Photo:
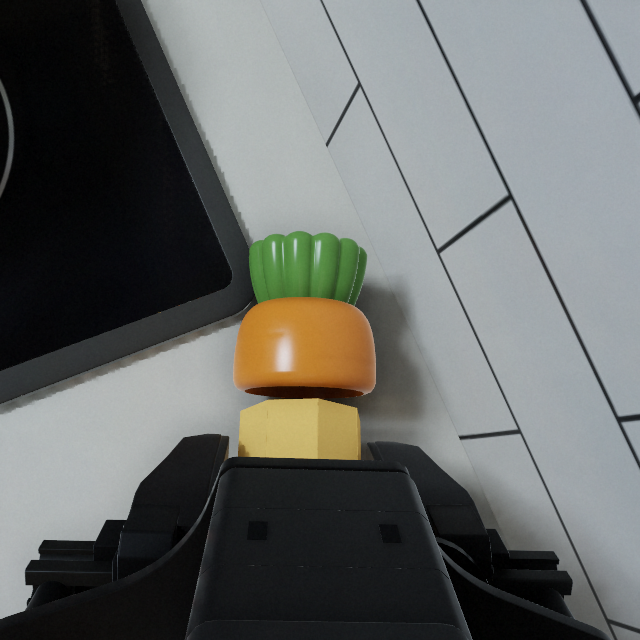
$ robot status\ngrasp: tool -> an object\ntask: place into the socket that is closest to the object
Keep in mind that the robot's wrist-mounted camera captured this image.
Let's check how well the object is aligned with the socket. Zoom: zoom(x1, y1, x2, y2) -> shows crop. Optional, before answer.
zoom(180, 290, 420, 530)
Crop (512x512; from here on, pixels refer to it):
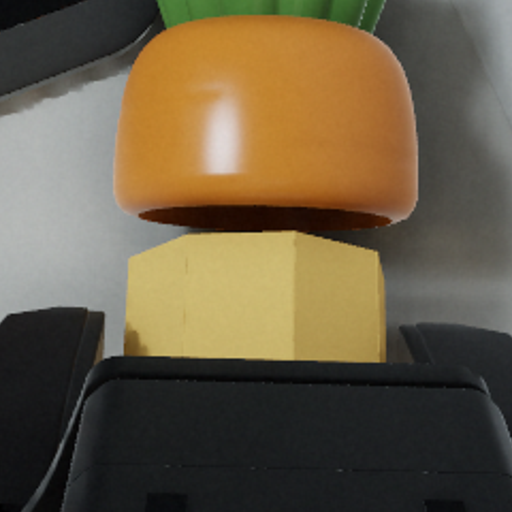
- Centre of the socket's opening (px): (264,218)
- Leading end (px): (259,268)
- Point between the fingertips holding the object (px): (256,428)
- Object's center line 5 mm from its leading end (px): (258,309)
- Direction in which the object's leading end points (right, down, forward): [0.01, -0.92, 0.40]
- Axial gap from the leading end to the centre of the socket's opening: 6 mm
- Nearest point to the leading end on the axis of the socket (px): (263,268)
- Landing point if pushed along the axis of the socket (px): (260,218)

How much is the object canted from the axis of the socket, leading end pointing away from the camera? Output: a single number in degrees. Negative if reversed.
12

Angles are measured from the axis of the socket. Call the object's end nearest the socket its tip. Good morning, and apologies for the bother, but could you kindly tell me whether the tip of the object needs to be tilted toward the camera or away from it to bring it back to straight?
Toward

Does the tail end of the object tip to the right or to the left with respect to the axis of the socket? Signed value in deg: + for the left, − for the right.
0

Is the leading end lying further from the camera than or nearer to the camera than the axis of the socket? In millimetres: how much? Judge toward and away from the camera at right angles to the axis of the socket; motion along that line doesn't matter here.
Hard to tell from this view: probably between 2 mm nearer and 10 mm further. A closer look or another angle would help.

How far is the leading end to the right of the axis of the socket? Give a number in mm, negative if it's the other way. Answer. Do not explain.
0

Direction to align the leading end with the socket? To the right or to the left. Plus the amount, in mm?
0 mm
